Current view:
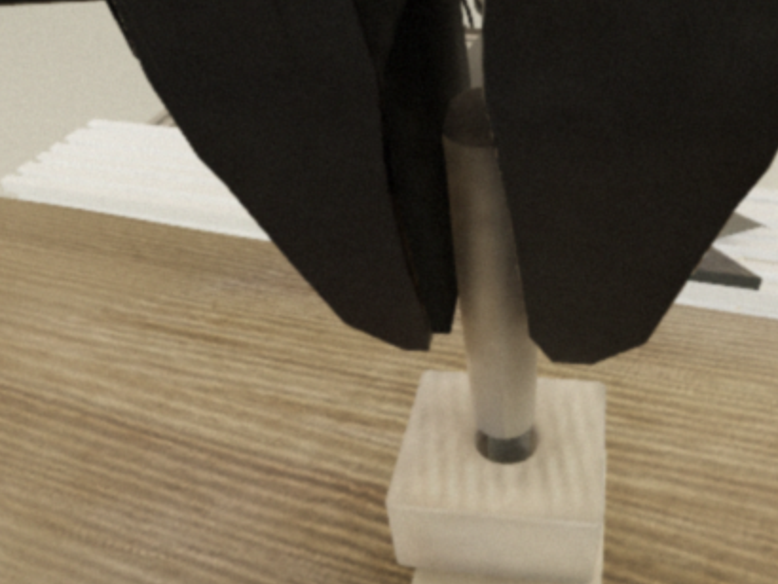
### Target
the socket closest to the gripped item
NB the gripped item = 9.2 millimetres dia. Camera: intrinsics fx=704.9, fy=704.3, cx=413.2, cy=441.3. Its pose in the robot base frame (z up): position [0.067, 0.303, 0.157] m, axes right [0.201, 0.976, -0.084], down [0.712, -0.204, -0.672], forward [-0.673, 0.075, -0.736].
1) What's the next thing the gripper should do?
Tilt the gripped item's top 2.2 degrees right and 10.2 degrees away from the camera, pivoting on its leading end. Then slide it straight in.
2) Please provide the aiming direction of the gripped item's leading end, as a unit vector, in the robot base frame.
[-0.16, 0.09, -0.98]
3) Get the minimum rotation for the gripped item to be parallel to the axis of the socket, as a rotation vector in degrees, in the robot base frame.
[-5, -9, 0]
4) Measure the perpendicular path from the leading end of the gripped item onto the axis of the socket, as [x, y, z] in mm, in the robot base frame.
[-0.1, 0.4, 0.0]
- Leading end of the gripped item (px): [504, 413]
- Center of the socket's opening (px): [506, 437]
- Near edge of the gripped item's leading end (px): [504, 440]
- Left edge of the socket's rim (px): [474, 437]
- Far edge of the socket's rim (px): [506, 415]
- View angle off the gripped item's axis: 34.3 degrees
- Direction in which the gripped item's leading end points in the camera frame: [0.14, 0.53, 0.84]
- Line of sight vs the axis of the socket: 42.5 degrees
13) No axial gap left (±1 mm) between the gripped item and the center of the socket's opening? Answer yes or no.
No
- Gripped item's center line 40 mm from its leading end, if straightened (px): [508, 145]
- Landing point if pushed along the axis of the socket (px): [504, 438]
